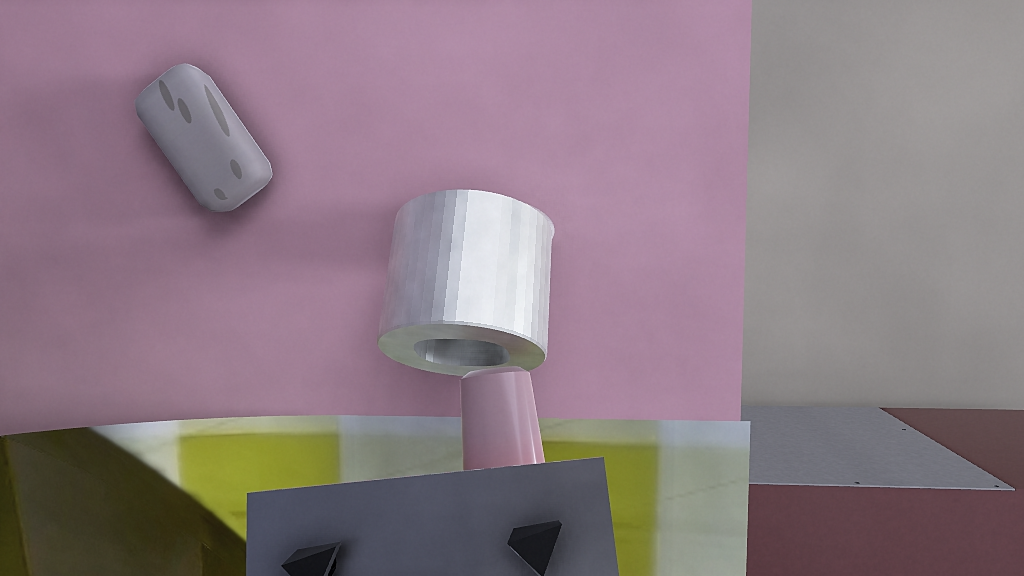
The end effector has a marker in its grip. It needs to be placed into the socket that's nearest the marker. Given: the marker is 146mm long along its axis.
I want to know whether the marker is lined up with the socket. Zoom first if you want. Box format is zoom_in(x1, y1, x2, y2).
zoom_in(330, 210, 630, 510)
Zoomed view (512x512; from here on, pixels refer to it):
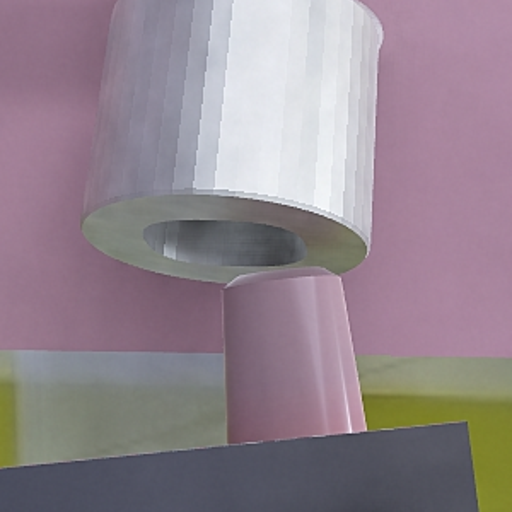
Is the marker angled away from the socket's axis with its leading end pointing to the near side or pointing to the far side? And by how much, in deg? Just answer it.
Near side, 9.1 deg
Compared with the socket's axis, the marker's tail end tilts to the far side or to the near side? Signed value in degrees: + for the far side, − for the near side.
9.1
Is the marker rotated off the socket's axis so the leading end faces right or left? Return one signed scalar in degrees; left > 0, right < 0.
10.4
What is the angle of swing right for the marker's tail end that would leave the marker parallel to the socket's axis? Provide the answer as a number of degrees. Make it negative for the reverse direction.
-10.4
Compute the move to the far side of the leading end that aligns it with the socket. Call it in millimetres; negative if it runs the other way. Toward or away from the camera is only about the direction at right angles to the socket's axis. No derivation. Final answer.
3.2
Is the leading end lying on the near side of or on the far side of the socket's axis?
Near side
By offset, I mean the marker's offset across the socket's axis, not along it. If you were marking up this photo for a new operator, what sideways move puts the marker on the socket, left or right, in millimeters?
Left, 7.8 mm
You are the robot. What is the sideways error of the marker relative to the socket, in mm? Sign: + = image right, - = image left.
+7.8 mm
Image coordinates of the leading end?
x=280, y=274
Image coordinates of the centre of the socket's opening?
x=225, y=244
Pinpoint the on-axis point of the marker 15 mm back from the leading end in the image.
x=292, y=388
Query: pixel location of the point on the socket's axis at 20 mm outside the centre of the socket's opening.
x=211, y=390
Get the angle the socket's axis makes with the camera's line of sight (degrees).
72.4 deg
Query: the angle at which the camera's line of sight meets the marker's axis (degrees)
83.2 deg
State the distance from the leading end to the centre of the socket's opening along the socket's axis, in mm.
4.5 mm
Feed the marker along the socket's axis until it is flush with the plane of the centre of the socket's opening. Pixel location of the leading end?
x=282, y=241
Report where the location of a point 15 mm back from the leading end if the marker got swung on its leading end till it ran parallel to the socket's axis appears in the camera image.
x=272, y=386
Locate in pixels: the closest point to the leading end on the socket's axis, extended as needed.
x=222, y=276
